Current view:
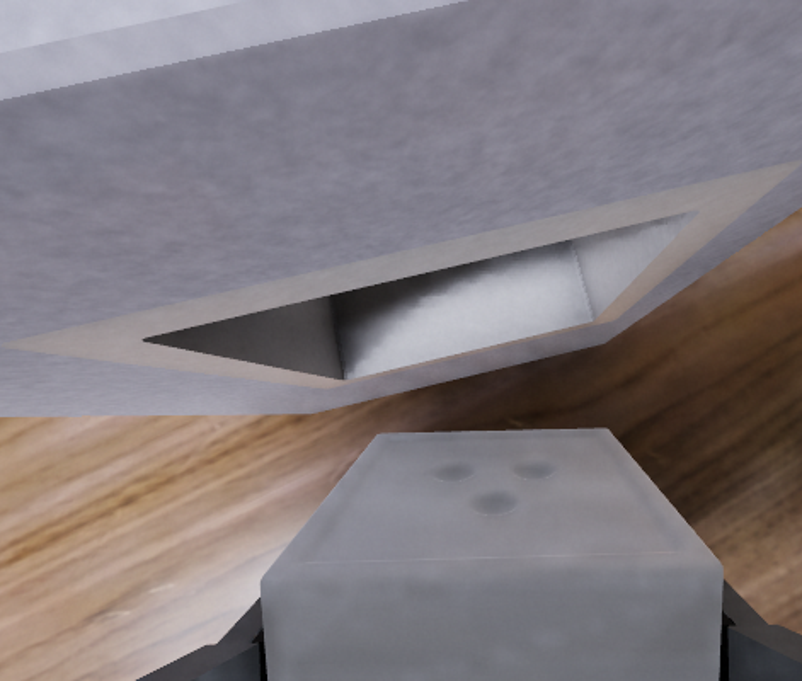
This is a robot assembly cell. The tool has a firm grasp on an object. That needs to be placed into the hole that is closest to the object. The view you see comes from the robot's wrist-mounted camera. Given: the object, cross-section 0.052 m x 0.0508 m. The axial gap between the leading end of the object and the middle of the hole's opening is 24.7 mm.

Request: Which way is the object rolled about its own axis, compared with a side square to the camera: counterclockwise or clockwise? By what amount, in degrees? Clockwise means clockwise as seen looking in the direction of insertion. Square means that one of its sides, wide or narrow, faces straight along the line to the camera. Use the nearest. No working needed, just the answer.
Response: 0°

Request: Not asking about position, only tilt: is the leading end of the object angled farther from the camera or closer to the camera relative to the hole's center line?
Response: Closer

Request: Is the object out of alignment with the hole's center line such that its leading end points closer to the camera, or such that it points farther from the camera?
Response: Closer

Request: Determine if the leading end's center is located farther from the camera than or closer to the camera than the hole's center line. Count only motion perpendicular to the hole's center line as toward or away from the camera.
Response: Farther

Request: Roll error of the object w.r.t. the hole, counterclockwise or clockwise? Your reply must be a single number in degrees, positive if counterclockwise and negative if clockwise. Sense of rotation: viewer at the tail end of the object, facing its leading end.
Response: 0

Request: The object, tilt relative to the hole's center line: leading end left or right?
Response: Right

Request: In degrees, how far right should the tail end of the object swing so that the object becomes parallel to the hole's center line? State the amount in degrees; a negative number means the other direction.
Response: 11
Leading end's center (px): (493, 476)
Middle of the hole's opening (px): (456, 326)
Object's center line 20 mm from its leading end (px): (495, 588)
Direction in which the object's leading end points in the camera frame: [-0.02, -0.99, -0.11]
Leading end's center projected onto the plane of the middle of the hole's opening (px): (461, 335)
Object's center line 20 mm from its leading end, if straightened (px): (522, 602)
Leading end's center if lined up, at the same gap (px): (492, 483)
